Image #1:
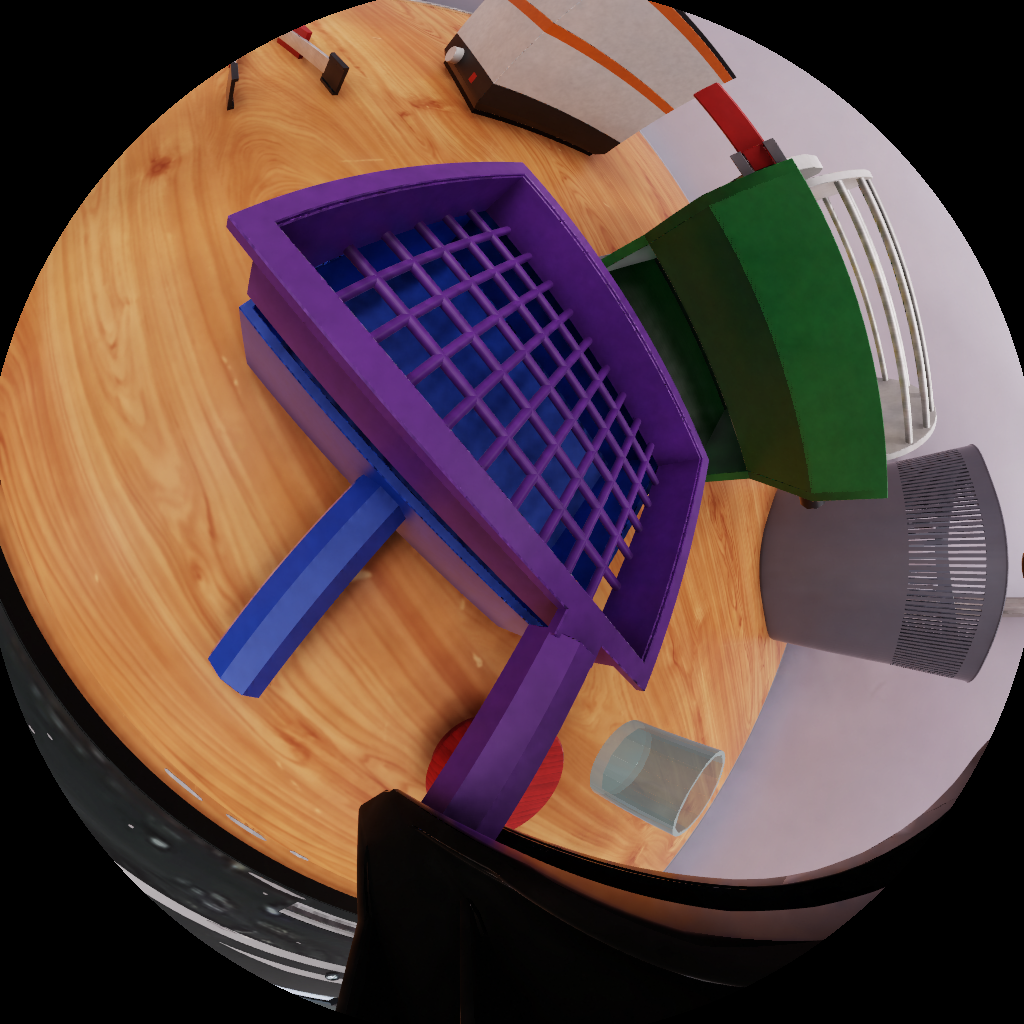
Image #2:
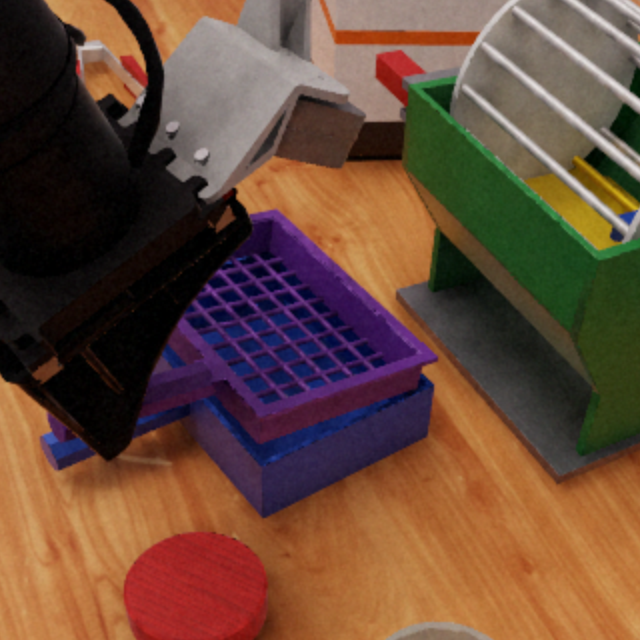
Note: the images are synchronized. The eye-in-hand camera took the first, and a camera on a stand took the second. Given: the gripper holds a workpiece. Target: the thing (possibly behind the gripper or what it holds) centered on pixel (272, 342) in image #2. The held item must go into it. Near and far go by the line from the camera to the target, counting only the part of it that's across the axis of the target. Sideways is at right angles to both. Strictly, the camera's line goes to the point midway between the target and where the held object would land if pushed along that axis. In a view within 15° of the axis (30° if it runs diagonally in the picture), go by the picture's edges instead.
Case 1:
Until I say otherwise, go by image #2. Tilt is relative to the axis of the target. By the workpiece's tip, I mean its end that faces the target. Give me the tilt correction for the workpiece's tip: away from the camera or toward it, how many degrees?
Away from the camera, 3°

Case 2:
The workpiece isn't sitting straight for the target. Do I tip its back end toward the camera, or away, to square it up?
Toward

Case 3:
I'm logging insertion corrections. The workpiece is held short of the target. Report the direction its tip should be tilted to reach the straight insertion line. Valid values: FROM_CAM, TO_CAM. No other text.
FROM_CAM

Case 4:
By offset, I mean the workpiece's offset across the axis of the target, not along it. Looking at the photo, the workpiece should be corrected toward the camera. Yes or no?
No

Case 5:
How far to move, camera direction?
5.6 mm away from the camera.

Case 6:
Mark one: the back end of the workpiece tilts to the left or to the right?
right

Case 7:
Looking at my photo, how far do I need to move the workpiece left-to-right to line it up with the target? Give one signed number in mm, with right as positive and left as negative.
+3.4 mm
